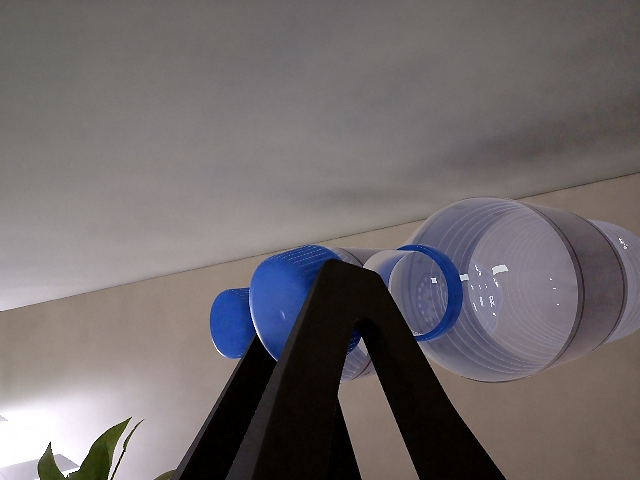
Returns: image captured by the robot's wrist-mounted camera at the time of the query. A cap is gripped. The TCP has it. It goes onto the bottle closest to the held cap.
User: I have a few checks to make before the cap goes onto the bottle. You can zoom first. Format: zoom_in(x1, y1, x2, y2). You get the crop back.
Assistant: zoom_in(230, 190, 470, 430)
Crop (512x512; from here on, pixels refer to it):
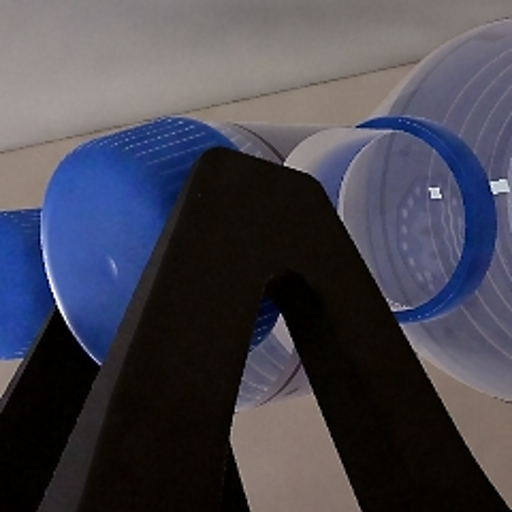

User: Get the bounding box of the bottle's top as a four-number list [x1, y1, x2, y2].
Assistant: [270, 129, 418, 318]

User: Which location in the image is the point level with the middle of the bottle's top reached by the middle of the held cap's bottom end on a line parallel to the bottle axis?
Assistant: (329,227)

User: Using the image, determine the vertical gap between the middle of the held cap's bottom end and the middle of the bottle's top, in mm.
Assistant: 25.1

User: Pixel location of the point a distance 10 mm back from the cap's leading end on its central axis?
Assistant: (130,260)

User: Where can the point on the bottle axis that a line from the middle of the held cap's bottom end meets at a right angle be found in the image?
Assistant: (205,231)

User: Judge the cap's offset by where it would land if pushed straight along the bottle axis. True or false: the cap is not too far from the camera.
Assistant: False

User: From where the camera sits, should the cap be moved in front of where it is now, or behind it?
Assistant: in front

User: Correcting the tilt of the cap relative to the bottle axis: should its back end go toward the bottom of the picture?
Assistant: no

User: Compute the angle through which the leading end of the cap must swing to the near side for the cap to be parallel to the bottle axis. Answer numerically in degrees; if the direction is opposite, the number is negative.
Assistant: -4

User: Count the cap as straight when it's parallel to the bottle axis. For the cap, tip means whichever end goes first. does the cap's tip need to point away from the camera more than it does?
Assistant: yes

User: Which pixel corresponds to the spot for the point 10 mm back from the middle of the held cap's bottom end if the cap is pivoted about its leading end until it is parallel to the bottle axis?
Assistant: (131,241)

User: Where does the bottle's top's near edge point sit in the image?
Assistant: (419,216)

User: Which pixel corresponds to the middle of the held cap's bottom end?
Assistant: (196,237)

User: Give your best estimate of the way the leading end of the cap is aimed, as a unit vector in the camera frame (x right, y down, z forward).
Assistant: [0.74, -0.18, 0.65]

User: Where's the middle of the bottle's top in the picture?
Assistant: (339,222)

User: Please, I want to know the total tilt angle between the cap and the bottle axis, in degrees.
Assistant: 13
